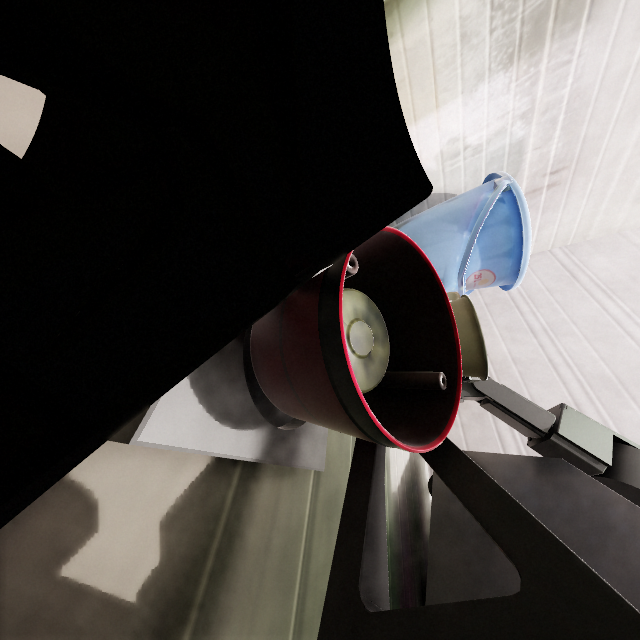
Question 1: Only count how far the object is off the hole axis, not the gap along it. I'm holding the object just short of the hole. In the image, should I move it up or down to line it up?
down
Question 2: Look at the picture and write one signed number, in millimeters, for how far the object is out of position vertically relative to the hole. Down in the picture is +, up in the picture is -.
-3.8 mm
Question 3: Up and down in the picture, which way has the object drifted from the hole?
Up
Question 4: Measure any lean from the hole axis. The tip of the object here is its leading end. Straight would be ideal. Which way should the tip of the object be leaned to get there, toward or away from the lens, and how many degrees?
Toward the lens, 23°
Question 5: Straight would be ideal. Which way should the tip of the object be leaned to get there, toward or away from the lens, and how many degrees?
Toward the lens, 23°
